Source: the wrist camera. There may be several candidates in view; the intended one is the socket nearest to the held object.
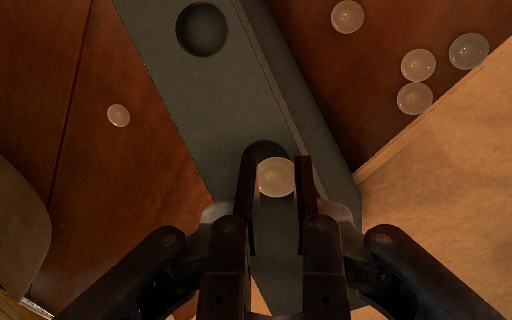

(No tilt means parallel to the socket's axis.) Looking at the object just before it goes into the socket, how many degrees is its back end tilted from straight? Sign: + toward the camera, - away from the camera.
-19°

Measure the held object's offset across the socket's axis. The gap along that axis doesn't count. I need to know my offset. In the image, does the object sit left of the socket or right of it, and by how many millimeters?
Right of it, 6.0 mm

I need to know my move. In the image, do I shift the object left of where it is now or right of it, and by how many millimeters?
Left of it, 6.0 mm

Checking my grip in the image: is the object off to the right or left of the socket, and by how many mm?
Right, 6.0 mm

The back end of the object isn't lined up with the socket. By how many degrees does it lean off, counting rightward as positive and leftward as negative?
+9°

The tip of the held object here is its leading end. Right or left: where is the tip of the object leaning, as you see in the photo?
left
